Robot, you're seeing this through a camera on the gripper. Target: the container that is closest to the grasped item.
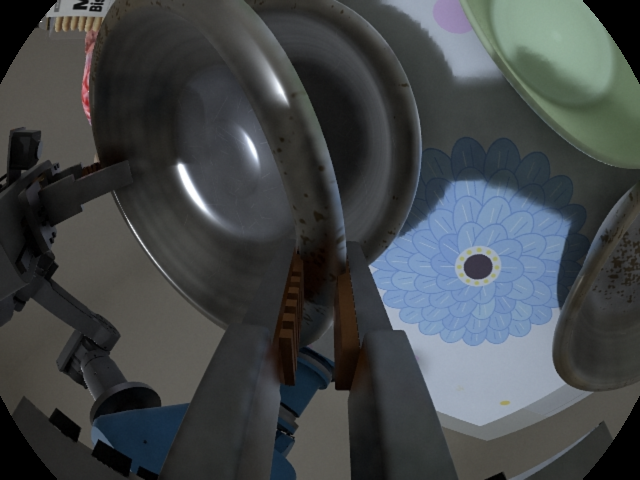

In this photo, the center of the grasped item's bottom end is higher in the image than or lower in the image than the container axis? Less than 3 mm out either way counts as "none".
none

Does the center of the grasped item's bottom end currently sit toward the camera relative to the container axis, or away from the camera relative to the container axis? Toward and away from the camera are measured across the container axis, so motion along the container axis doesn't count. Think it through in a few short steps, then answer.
Leading end at (229, 160), container at (246, 152)
Gap along the axis ≈ 7.8 mm
Pushed straight in, it lands at (238, 156)
Its miss has a component of 9.1 px away from the camera
Scale that way ≈ 1.14 px/mm
Offset = 9.1 / 1.14 = 8.0 mm
Answer: Away

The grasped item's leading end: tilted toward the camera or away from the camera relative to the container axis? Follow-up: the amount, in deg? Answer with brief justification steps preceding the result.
Leading end at (229, 160)
50 mm back along its center line: (155, 200)
If it were straight, that would be at (152, 193)
The difference has a component of 0.7 px away from the camera
At about 0.69 px/mm, that's 0.7 / 0.69 = 1.0 mm
Its rear end leans asin(1.0 / 50) = 1° that way, so its leading end points toward the camera
Answer: Toward, 1°

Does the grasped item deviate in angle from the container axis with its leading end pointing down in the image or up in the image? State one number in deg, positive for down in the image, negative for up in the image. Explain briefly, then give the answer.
Leading end at (229, 160)
50 mm back along its center line: (155, 200)
If it were straight, that would be at (152, 193)
The difference has a component of 8.0 px down in the image
At about 2.12 px/mm, that's 8.0 / 2.12 = 3.8 mm
Its rear end leans asin(3.8 / 50) = 4° that way, so its leading end points up in the image
Answer: -4

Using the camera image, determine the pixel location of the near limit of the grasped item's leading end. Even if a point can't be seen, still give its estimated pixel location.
(298, 138)

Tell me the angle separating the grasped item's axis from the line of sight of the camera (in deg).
53°

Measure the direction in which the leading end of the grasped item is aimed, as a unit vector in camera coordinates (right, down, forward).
[0.48, -0.55, 0.68]
